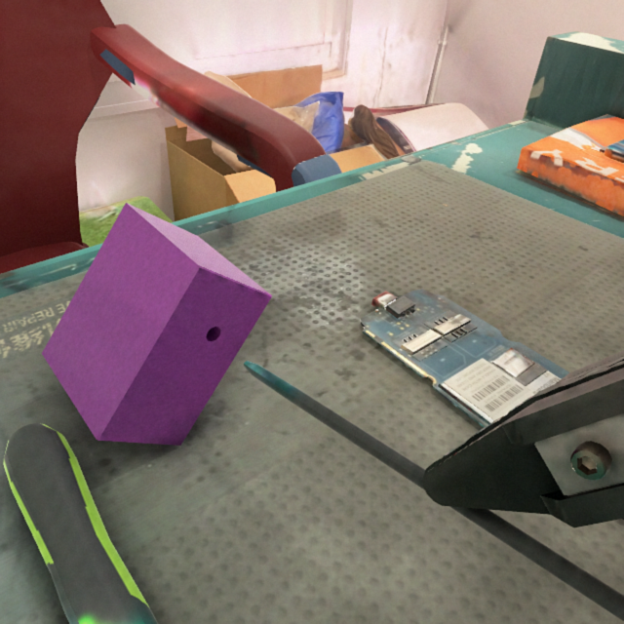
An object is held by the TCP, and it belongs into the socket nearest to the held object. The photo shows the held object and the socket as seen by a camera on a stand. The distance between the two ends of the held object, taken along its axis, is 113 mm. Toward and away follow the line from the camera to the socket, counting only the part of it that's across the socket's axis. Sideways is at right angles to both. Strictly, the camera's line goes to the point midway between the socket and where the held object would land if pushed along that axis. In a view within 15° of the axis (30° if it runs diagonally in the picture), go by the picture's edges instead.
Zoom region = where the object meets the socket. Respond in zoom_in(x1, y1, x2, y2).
zoom_in(180, 270, 340, 430)
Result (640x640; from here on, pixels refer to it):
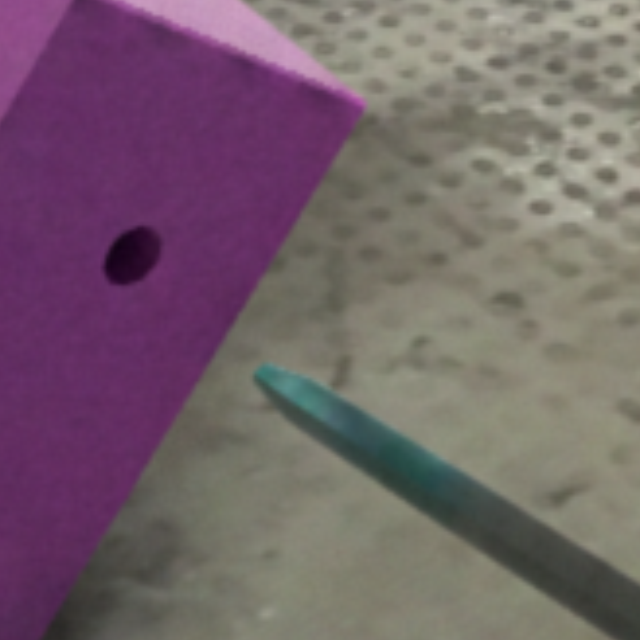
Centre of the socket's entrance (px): (133, 256)
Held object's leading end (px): (262, 375)
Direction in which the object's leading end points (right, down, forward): [-0.73, -0.37, 0.57]
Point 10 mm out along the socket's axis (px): (208, 329)
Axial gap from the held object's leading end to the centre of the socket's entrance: 11 mm
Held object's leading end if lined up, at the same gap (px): (212, 334)
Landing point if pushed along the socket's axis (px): (183, 298)

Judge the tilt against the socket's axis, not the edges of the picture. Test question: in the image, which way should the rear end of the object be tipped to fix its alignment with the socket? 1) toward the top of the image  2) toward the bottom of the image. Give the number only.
2

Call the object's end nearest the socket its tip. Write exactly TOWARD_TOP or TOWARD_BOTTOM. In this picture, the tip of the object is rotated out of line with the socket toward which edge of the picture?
TOWARD_BOTTOM

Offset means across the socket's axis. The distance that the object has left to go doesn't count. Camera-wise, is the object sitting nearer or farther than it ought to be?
farther

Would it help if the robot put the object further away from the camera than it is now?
No
